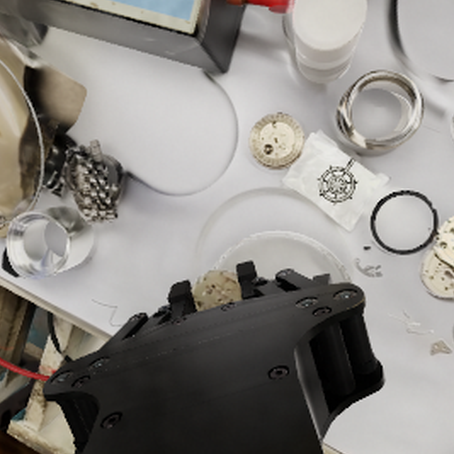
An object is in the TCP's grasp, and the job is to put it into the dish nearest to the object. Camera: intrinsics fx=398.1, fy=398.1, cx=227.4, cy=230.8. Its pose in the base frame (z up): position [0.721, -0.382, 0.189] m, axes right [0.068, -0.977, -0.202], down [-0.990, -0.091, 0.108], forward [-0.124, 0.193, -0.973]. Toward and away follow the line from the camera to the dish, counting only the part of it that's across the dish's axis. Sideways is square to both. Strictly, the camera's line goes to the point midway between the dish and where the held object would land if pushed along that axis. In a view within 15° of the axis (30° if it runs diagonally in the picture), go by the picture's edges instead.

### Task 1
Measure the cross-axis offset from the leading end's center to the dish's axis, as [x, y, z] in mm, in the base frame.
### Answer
[-9.8, -23.3, 0.0]
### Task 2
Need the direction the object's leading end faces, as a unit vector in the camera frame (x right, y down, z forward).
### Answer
[0.23, -0.02, 0.97]
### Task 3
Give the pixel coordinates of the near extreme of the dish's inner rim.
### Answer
(311, 244)
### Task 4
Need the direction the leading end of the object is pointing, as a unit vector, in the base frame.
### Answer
[-0.09, -0.03, -1.00]
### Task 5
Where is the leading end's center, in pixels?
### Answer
(220, 299)
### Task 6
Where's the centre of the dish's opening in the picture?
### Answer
(276, 310)
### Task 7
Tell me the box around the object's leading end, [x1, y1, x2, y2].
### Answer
[191, 268, 250, 329]
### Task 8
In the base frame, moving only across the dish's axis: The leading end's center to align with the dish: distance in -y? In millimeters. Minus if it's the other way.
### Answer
23
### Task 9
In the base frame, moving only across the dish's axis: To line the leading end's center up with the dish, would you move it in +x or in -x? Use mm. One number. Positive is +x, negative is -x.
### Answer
-10
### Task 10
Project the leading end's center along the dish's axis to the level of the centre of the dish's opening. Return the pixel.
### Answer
(231, 285)
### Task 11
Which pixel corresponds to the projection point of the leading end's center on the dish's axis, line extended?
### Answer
(272, 328)
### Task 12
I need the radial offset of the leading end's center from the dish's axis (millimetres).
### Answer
25 mm
